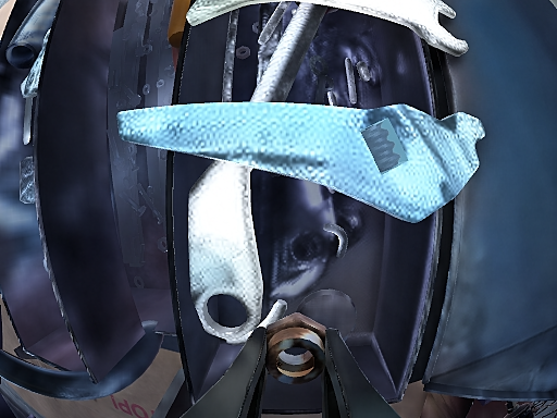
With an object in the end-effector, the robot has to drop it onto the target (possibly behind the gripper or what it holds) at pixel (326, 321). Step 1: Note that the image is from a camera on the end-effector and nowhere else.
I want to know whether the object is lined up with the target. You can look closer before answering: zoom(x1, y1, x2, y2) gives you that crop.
zoom(180, 178, 420, 418)
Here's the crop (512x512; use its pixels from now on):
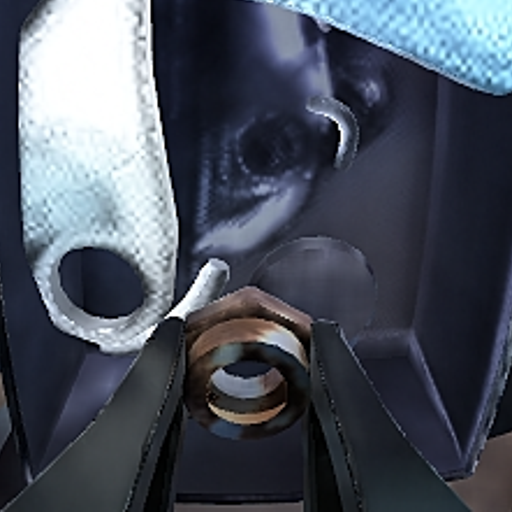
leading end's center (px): (247, 347)
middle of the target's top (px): (314, 306)
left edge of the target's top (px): (249, 318)
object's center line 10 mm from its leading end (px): (247, 374)
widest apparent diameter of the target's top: 130 px
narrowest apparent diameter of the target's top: 105 px
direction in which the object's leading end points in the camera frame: [0.07, -0.01, 1.00]
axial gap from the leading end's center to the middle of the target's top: 20 mm
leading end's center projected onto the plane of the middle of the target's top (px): (244, 299)
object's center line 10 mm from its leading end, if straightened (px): (248, 378)
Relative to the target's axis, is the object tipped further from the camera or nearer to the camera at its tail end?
nearer
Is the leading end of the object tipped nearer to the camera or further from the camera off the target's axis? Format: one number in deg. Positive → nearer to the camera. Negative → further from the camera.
-4
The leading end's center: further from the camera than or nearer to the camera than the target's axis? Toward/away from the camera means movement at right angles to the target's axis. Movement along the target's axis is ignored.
nearer
